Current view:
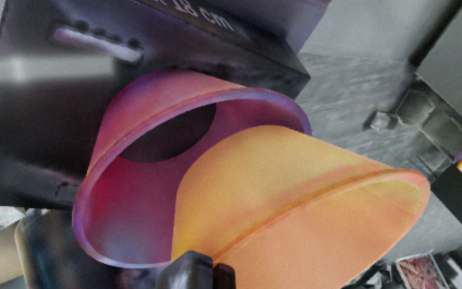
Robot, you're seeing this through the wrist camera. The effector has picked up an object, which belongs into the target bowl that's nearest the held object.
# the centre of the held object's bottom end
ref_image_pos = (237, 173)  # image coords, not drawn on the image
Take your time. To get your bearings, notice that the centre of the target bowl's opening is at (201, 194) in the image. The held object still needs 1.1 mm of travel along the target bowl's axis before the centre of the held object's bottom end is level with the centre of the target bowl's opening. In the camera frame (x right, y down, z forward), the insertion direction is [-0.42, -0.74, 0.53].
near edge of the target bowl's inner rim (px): (154, 126)
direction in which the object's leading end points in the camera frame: [-0.42, -0.75, 0.51]
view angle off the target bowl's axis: 57°
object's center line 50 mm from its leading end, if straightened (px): (292, 260)
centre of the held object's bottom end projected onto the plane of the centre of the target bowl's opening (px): (236, 172)

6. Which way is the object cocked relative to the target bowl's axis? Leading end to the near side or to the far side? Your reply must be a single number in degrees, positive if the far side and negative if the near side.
-1

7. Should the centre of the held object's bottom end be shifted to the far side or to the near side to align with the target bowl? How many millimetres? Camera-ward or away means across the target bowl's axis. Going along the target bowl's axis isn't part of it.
far side, 1 mm

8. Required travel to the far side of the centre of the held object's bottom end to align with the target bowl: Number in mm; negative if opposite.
1

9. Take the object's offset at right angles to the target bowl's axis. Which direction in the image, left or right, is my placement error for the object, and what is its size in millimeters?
Right, 20 mm

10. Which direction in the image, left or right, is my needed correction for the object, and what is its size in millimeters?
Left, 20 mm
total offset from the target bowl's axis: 20 mm
